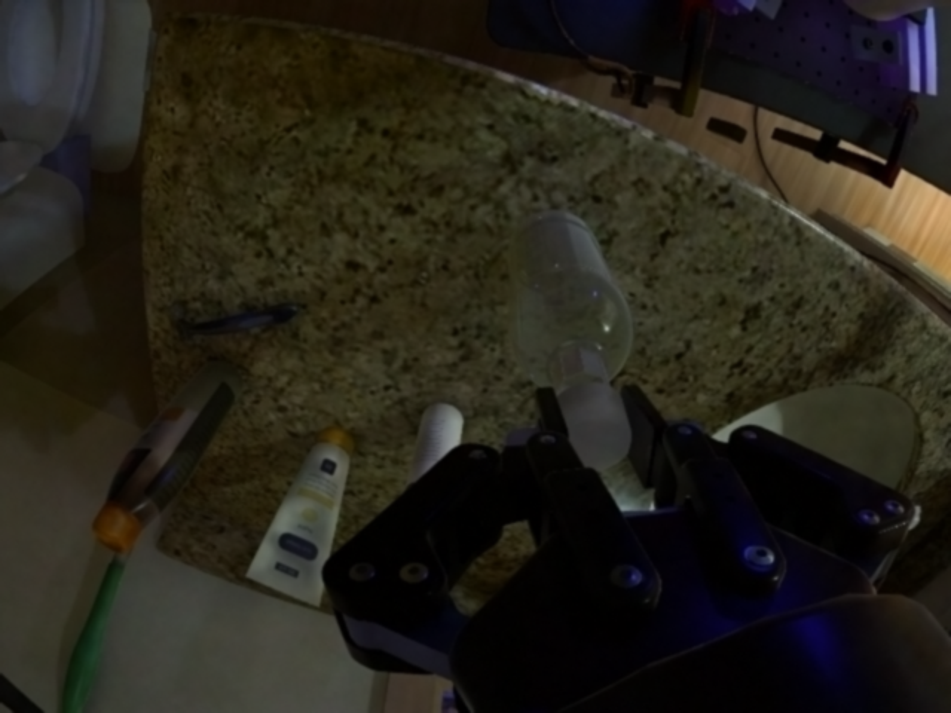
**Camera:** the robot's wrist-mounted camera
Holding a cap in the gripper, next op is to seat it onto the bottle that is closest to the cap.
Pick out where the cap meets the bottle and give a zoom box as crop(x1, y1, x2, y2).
crop(510, 320, 670, 480)
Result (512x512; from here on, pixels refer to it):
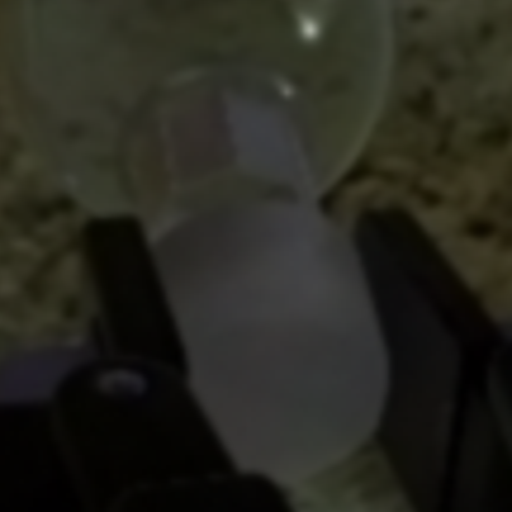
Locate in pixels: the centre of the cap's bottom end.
[245, 293]
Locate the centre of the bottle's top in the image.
[236, 237]
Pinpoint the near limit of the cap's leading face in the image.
[226, 202]
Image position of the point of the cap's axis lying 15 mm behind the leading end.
[265, 385]
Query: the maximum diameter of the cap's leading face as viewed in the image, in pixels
240 px
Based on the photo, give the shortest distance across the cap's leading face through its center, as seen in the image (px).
175 px
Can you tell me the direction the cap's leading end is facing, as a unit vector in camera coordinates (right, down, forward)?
[0.03, -0.57, 0.82]
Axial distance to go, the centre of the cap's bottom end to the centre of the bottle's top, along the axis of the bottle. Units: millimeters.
12.9 mm
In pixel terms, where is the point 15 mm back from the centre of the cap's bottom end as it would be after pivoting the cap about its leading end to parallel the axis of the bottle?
[262, 383]
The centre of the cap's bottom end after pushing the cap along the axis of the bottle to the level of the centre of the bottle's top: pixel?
[231, 225]
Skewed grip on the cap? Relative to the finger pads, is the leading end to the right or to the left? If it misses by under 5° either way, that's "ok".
ok
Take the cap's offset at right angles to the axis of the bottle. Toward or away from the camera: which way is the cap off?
Toward the camera
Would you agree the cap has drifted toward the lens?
Yes
